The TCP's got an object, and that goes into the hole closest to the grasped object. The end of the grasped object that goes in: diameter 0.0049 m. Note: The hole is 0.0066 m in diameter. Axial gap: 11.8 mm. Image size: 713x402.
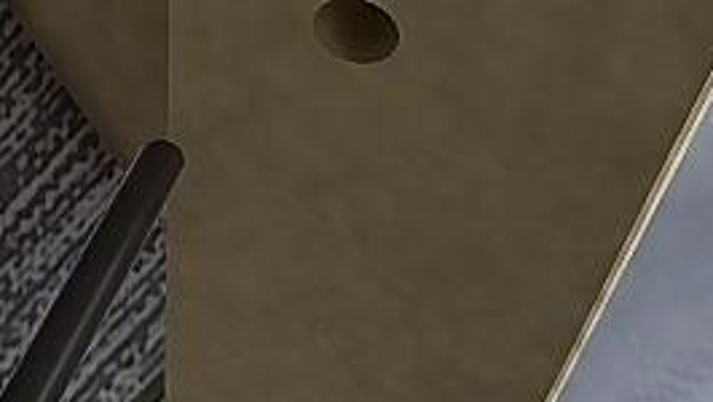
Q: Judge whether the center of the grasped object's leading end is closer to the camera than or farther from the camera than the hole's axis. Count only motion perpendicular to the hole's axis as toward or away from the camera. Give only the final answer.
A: Farther

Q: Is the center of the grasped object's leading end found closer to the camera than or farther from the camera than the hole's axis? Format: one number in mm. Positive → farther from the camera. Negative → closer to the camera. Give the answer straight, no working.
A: +5.1
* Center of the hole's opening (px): (355, 31)
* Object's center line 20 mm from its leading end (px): (49, 364)
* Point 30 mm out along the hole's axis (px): (169, 365)
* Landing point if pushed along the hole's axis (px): (236, 27)
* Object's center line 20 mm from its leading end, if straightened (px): (47, 362)
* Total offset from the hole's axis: 9.7 mm
